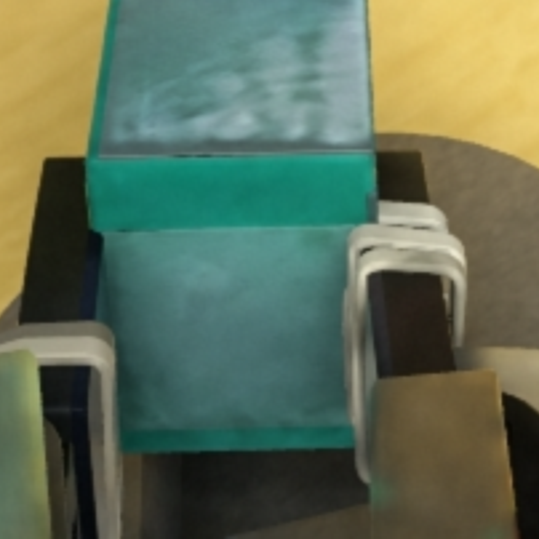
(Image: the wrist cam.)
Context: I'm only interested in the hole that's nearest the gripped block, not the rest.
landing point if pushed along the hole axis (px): (274,371)
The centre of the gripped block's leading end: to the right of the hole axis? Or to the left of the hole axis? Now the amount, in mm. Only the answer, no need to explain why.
0.2 mm right
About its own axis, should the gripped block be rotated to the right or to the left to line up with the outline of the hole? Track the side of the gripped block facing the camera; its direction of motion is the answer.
right
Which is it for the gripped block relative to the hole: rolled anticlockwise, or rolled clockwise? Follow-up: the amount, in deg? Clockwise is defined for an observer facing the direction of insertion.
2° clockwise
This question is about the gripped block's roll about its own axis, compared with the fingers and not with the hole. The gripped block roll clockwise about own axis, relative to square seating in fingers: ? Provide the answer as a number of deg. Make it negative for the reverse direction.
1
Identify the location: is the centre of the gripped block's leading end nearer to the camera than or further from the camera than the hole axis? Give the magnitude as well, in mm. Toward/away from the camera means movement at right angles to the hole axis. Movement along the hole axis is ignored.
0.1 mm further
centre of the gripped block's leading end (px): (252,322)
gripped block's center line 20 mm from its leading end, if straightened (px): (193,184)
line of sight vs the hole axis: 48°
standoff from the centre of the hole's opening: 7.7 mm
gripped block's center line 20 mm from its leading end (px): (244,173)
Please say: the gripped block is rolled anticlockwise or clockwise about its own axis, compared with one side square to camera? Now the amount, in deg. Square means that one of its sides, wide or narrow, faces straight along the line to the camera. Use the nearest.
3° clockwise
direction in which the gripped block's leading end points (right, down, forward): [0.03, 0.84, 0.54]
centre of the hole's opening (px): (272,372)
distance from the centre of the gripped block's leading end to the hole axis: 0.2 mm
